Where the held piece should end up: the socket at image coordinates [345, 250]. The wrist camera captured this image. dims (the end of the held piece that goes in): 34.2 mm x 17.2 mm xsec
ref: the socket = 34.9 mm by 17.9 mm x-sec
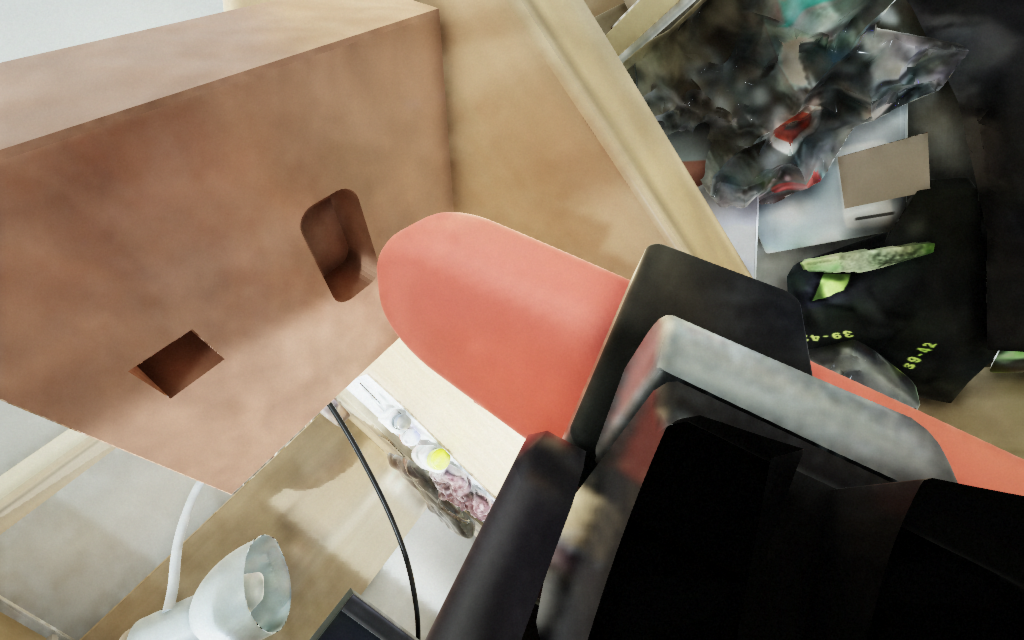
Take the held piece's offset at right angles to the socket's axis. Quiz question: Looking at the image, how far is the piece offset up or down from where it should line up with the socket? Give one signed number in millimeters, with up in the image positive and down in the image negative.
+4 mm
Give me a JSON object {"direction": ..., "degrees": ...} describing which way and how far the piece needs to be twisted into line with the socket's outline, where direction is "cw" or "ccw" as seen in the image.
{"direction": "ccw", "degrees": 11}
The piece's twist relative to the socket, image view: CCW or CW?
CW
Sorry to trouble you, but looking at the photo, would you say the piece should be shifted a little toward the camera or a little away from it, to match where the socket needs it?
away
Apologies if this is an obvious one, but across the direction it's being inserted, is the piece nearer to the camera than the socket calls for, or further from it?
nearer
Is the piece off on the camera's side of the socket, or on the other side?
the camera's side
